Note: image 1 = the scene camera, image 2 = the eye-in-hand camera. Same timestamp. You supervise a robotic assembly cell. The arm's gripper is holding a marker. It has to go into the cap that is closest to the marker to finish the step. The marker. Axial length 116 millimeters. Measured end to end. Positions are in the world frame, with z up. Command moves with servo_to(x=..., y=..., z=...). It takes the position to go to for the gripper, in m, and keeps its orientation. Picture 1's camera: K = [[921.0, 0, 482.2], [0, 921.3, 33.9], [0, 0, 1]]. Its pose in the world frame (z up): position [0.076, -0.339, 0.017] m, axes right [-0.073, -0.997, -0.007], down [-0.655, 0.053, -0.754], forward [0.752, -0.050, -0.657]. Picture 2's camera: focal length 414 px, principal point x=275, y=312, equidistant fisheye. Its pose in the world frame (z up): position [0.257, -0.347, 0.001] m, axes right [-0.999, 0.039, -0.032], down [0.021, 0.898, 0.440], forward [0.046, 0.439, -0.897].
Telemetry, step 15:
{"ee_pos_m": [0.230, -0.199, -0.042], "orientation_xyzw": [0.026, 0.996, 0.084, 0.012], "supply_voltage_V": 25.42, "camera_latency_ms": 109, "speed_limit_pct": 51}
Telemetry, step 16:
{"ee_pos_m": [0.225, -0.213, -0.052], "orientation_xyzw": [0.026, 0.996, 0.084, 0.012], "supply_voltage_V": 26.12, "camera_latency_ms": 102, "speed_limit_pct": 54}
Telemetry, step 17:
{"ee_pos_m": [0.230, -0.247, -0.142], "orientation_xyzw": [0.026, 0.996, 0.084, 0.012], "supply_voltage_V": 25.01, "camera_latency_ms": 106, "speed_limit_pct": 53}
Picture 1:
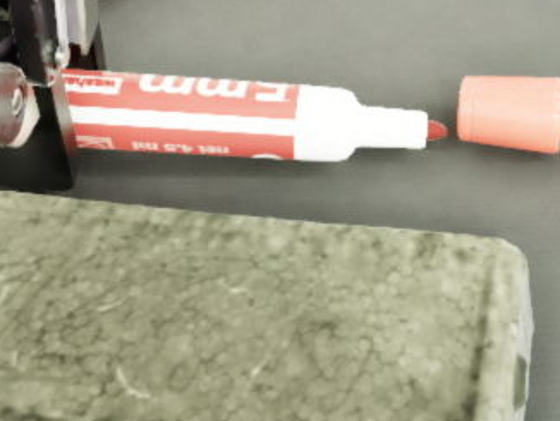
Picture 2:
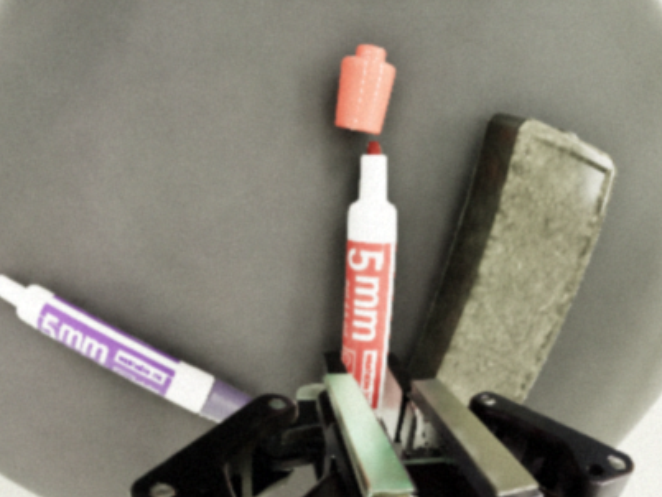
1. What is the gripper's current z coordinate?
-0.142

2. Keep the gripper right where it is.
servo_to(x=0.230, y=-0.247, z=-0.142)

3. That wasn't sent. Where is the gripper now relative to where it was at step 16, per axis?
[0.005, -0.034, -0.090]
